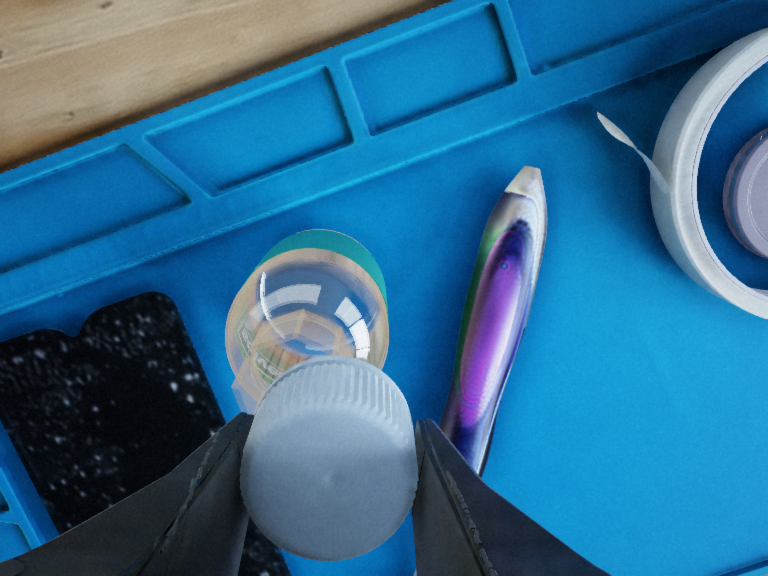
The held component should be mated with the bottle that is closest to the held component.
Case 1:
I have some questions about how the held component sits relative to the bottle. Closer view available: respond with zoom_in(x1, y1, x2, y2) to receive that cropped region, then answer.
zoom_in(180, 276, 480, 576)
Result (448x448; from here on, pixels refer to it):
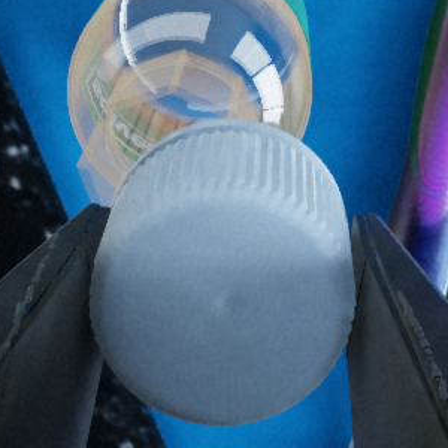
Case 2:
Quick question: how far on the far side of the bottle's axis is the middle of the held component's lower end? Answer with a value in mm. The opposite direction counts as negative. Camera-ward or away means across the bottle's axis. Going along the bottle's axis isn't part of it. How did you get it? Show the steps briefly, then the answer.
Leading end at x=230, y=229, bottle at x=167, y=171
Gap along the axis ≈ 12.9 mm
Pushed straight on, it lands at x=234, y=194
Its miss has a component of 10.5 px further from the camera
Scale that way ≈ 6.43 px/mm
Offset = 10.5 / 6.43 = 1.6 mm
Answer: 1.6
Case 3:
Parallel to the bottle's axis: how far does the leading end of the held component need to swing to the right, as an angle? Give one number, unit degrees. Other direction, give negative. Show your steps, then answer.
Leading end at x=230, y=229
20 mm back along its center line: x=222, y=298
If it were straight, that would be at x=222, y=298
The difference has a component of 0.3 px to the right
At about 8.46 px/mm, that's 0.3 / 8.46 = 0.0 mm
Its tail end leans asin(0.0 / 20) = 0° that way
Answer: 0
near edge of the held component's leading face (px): x=252, y=120
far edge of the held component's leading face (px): x=208, y=334
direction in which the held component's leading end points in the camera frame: [-0.02, -0.22, 0.98]
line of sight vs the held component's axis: 24°
